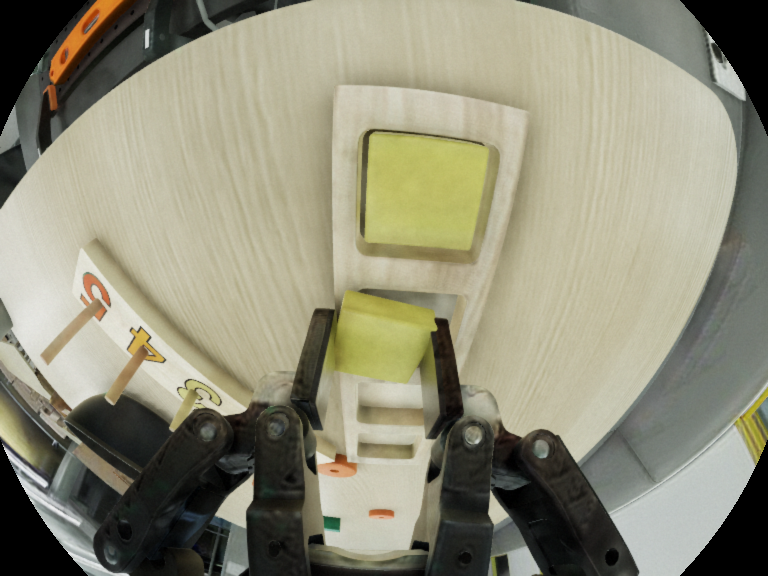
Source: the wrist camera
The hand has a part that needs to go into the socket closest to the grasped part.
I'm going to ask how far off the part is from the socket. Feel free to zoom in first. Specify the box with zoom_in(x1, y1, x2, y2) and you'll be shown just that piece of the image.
zoom_in(210, 150, 530, 470)
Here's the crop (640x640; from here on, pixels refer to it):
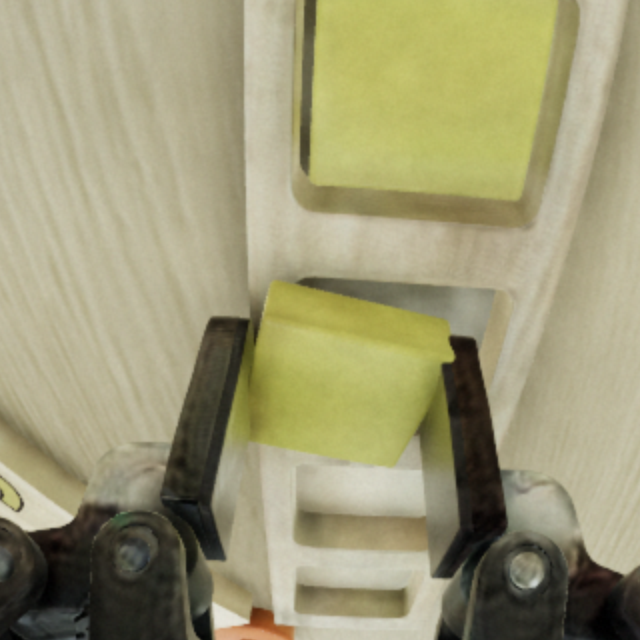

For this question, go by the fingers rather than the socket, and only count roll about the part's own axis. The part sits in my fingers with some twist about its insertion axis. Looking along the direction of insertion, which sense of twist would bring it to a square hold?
Counterclockwise

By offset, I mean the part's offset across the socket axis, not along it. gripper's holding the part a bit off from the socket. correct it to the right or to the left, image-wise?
to the right

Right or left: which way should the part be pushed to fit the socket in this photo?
It should be pushed to the right.

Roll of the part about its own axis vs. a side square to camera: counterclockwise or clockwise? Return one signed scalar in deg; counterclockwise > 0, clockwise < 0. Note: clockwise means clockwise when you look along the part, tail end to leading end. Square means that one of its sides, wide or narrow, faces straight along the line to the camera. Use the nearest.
-13

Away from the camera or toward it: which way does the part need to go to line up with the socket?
away

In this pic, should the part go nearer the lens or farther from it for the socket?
Farther

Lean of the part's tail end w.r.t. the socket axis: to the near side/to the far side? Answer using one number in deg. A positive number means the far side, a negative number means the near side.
3

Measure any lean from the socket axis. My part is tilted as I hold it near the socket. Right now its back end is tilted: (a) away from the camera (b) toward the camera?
a

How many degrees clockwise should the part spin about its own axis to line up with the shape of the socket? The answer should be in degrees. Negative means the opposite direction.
-12

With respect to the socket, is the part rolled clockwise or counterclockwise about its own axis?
Clockwise

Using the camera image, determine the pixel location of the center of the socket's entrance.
(394,368)

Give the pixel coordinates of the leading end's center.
(339,361)

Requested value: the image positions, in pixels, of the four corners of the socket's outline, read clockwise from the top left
(290,275), (519,291), (474,438), (289,428)

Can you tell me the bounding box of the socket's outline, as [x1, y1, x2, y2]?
[289, 275, 519, 438]

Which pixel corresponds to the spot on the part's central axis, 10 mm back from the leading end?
(337,402)

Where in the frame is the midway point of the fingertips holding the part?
(341,356)

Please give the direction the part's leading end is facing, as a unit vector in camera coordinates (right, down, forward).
[0.02, -0.59, 0.81]

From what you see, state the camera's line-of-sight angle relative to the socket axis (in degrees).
43°

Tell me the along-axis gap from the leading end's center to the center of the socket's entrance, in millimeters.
1.0 mm

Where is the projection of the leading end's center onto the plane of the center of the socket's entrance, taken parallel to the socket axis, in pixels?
(339,358)
